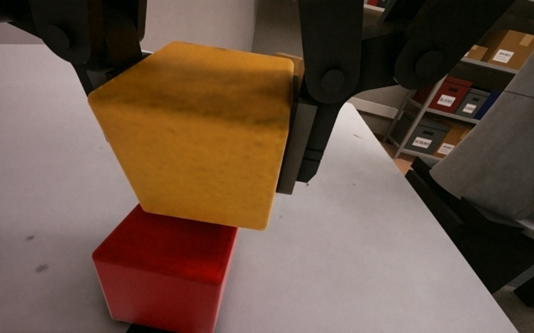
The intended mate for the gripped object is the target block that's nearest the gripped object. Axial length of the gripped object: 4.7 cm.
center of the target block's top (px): (184, 219)
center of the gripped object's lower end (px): (221, 178)
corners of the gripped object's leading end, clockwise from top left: (189, 138), (276, 152), (265, 233), (142, 213)
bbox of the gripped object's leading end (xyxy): [142, 138, 276, 233]
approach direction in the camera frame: [-0.21, 0.84, 0.51]
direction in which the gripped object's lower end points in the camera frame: [-0.11, 0.71, 0.70]
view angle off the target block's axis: 44°
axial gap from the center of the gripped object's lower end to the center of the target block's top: 17 mm
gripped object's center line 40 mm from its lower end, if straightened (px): (232, 87)
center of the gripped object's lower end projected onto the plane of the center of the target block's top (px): (217, 205)
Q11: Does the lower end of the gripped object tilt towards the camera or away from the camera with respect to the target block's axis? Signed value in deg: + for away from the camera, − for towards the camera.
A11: 12
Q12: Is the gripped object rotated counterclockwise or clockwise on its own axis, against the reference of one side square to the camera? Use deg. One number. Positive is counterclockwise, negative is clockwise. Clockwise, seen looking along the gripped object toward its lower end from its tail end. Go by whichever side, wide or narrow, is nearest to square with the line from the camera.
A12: -18
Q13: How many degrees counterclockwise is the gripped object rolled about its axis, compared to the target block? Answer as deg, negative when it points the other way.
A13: 1
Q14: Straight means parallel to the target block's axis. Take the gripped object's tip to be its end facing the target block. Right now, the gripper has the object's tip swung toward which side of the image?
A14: Right
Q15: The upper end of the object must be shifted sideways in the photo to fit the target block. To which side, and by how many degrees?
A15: Right, 8°
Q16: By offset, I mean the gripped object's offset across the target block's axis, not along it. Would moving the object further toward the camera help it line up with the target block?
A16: Yes
